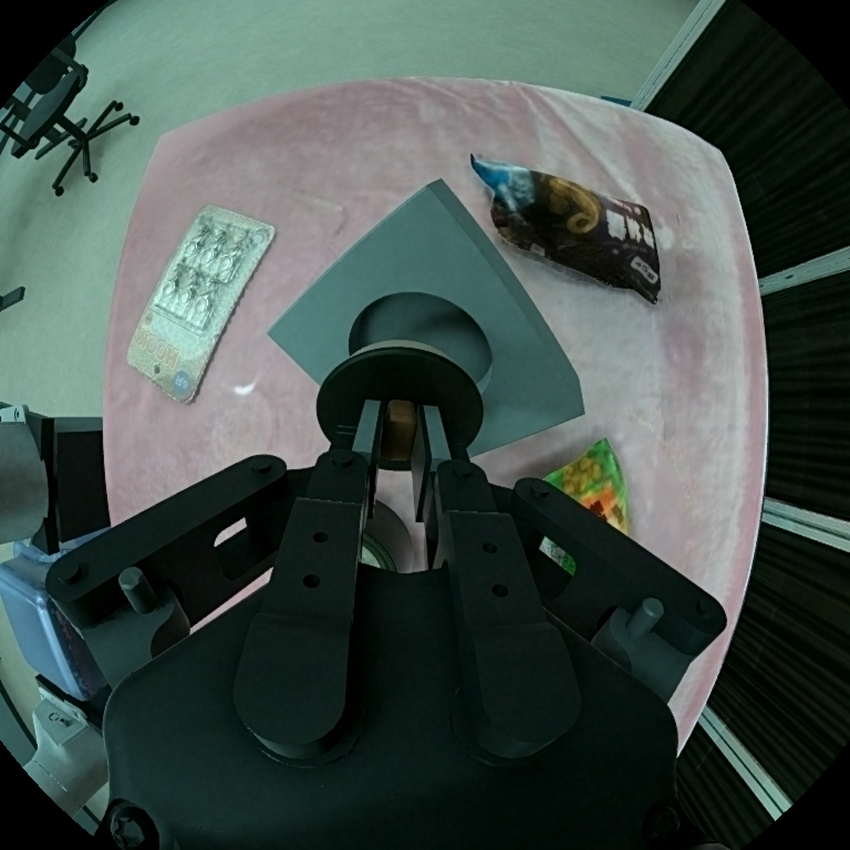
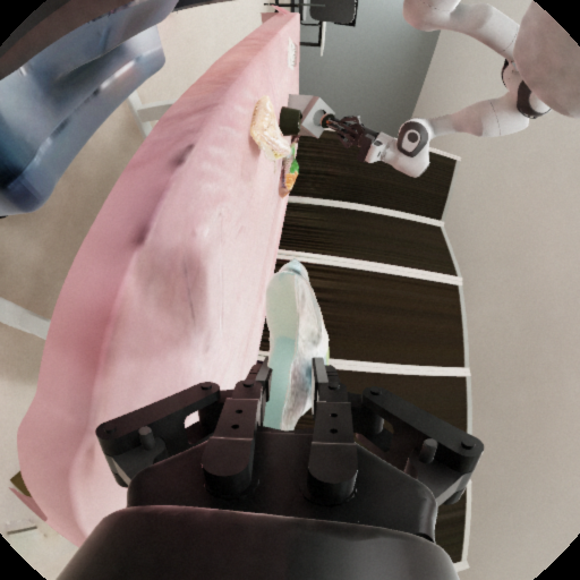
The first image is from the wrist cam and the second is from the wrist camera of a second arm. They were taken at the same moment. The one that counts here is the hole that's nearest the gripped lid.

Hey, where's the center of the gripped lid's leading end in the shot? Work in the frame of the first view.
(400, 395)

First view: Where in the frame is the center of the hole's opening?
(417, 360)

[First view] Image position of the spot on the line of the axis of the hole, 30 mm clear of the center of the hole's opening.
(399, 403)

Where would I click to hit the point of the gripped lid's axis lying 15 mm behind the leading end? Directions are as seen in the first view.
(399, 423)

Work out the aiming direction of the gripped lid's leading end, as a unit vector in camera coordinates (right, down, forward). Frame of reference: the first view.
[-0.01, -0.72, 0.70]

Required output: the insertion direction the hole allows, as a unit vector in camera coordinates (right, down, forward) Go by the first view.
[0.22, -0.68, 0.70]

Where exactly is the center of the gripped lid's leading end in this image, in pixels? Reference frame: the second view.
(325, 119)

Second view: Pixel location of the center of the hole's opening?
(320, 117)

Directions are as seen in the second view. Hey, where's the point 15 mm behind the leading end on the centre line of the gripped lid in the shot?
(328, 121)

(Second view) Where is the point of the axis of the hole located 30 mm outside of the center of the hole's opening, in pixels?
(326, 119)

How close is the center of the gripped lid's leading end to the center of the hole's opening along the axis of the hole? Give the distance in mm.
26.5 mm

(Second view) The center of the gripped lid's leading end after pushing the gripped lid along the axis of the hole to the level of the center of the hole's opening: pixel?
(320, 117)

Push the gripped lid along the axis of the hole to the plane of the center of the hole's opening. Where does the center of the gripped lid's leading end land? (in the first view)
(416, 358)

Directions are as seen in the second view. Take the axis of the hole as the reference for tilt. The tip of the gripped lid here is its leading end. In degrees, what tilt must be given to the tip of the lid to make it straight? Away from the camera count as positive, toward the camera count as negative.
+5.3°

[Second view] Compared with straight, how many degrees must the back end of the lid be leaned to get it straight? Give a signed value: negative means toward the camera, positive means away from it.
-5.3°

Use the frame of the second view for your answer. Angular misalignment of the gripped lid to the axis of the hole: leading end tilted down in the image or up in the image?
Up

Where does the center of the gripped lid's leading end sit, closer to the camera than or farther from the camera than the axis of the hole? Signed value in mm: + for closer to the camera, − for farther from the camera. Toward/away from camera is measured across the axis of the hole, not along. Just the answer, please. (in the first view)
0.9
